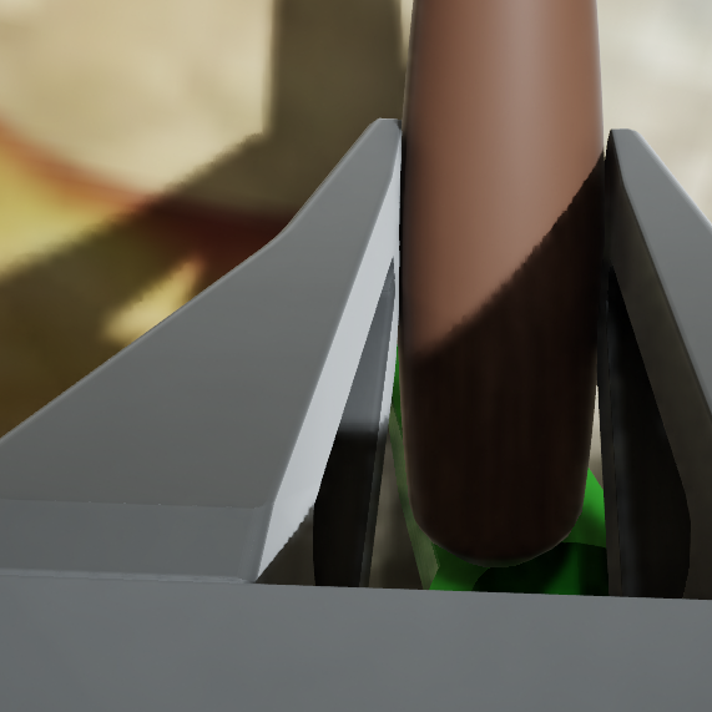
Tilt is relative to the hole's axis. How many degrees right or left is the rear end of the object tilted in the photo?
6° right.
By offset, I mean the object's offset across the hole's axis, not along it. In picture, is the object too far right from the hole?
No
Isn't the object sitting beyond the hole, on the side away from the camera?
Yes
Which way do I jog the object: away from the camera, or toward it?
toward
